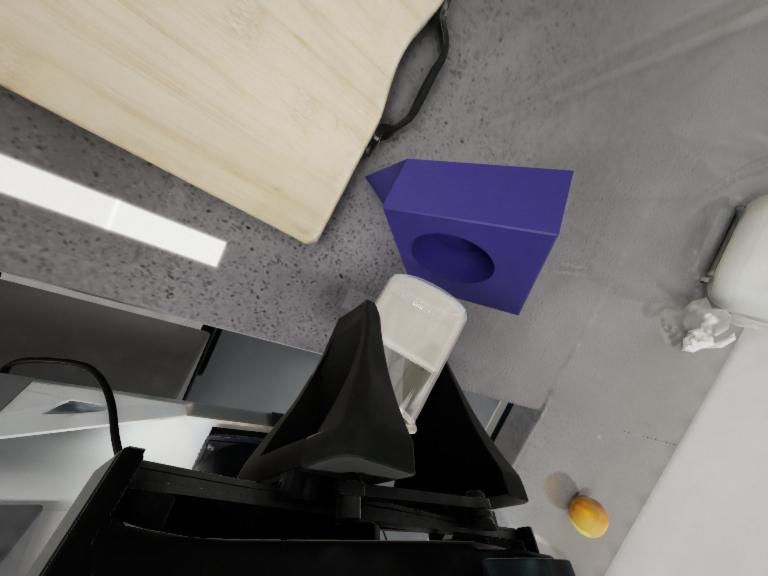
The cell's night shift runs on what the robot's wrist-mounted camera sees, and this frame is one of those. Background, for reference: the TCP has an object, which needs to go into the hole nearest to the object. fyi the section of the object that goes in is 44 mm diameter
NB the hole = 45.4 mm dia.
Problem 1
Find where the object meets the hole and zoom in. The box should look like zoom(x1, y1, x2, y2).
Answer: zoom(330, 200, 560, 430)
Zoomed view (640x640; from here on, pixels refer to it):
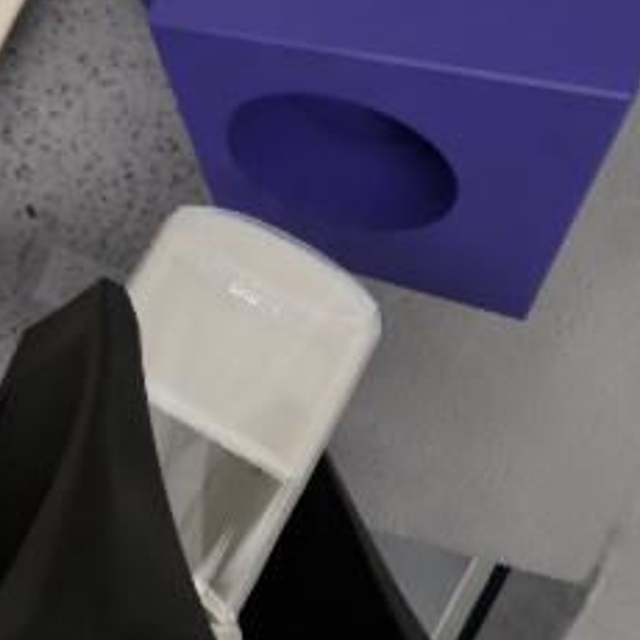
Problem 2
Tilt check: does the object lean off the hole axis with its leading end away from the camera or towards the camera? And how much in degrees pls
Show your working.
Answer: If it were straight, the object would be seen about 68° from end-on
It's seen about 75° from end-on
Its rear end leans 75 - 68 = 7° away from the camera, so its leading end points towards the camera
Answer: Towards, 7°
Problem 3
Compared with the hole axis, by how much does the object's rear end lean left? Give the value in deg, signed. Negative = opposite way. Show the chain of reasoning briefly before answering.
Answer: Leading end at (279, 259)
30 mm back along its center line: (200, 403)
If it were straight, that would be at (219, 410)
The difference has a component of 21.7 px left
At about 5.81 px/mm, that's 21.7 / 5.81 = 3.7 mm
Its rear end leans asin(3.7 / 30) = 7° that way, so its leading end points right
Answer: 7
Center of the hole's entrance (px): (334, 168)
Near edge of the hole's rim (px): (361, 104)
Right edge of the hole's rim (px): (451, 210)
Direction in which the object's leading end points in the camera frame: [0.50, -0.84, 0.19]
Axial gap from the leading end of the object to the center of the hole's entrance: 21.3 mm
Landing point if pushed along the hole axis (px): (317, 164)
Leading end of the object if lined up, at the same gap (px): (297, 264)
